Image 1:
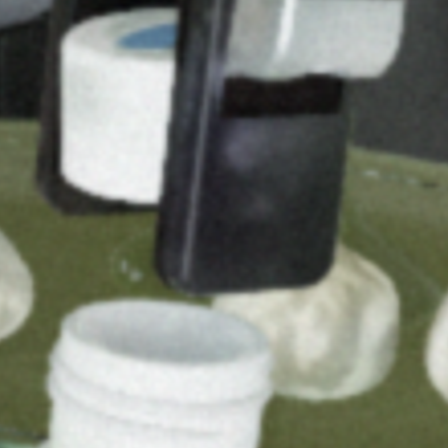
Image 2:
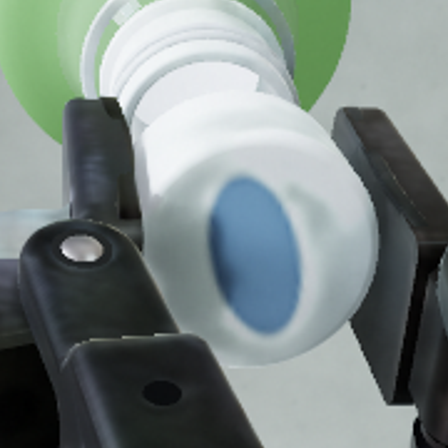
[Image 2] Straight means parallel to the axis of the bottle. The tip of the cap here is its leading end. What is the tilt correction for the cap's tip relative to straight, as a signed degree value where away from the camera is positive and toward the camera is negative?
-6.5°
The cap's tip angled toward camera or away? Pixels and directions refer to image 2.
away
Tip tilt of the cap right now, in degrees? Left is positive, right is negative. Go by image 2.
+3.0°
